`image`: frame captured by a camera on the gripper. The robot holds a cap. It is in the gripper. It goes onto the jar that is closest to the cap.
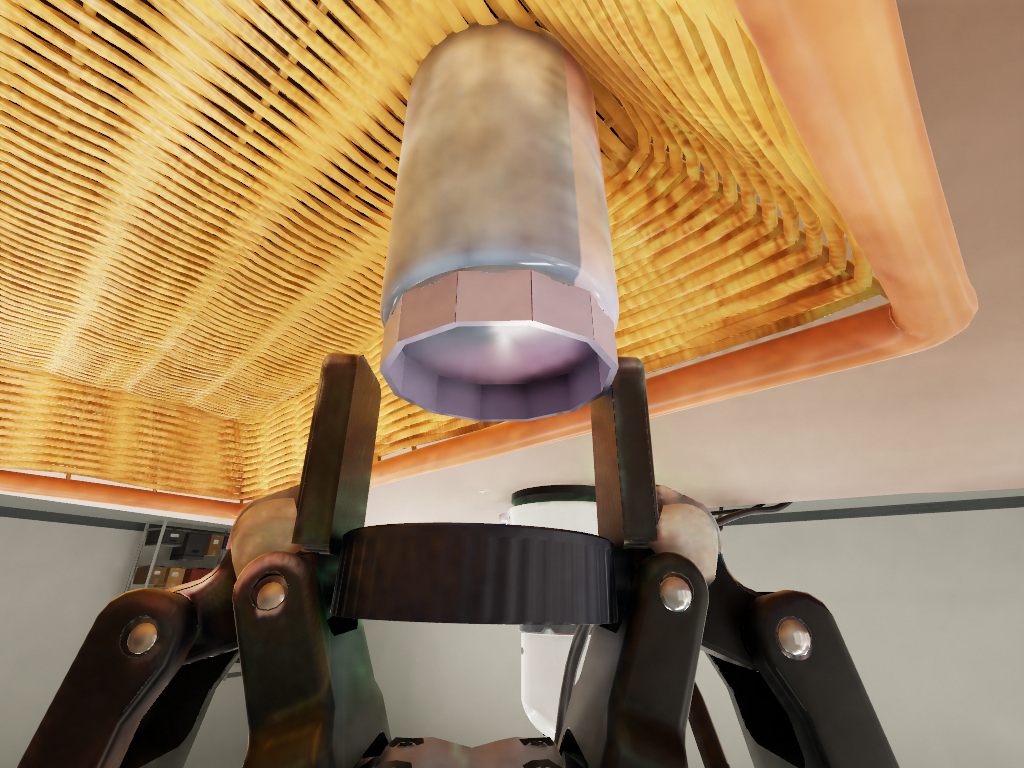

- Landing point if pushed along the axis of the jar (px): x=484, y=409
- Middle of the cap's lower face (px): x=480, y=541
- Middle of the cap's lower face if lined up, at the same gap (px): x=497, y=532
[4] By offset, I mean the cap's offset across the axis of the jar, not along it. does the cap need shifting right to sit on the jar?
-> yes
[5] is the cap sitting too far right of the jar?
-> no
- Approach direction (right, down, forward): [0.00, -0.91, 0.42]
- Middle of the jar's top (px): x=499, y=382
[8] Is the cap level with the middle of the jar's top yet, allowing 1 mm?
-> No
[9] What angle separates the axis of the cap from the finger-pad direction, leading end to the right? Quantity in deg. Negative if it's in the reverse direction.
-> 1
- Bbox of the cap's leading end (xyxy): [343, 521, 613, 553]
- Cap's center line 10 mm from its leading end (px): x=477, y=596
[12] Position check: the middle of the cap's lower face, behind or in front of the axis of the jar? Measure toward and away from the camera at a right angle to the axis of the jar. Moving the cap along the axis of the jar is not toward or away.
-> Behind
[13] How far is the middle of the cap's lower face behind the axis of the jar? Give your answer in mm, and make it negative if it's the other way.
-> 14.3
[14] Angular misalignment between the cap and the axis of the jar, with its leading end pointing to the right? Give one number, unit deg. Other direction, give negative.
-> 1
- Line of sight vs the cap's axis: 84°
